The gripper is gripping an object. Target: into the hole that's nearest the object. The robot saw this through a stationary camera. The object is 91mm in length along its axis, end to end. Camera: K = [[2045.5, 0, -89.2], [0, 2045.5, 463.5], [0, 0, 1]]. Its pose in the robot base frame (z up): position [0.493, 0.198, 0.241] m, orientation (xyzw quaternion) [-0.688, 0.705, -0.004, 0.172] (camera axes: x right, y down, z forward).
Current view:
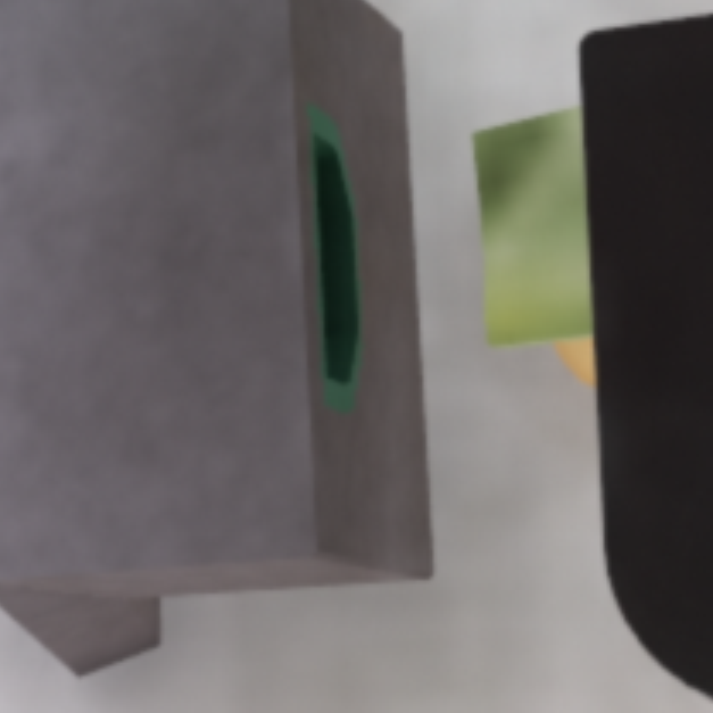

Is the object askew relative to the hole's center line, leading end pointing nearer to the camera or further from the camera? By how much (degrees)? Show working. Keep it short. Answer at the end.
Leading end at x=482, y=244
10 mm back along its center line: x=607, y=224
If it were straight, that would be at x=608, y=225
The difference has a component of 0.9 px nearer to the camera
At about 2.74 px/mm, that's 0.9 / 2.74 = 0.3 mm
Its rear end leans asin(0.3 / 10) = 2° that way, so its leading end points further from the camera
So: Further, 2°
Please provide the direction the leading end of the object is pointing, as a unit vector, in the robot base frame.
[0.03, 0.94, -0.34]
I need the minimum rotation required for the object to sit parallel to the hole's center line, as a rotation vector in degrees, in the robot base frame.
[2, 0, 0]
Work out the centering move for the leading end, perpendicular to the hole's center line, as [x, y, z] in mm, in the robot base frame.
[0.1, 0.0, 0.0]
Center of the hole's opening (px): x=338, y=263
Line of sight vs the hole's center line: 71°
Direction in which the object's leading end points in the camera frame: [-0.83, 0.10, 0.55]
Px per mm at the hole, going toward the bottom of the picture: 11.9
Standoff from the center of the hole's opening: 12.2 mm
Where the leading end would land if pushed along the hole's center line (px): x=338, y=265
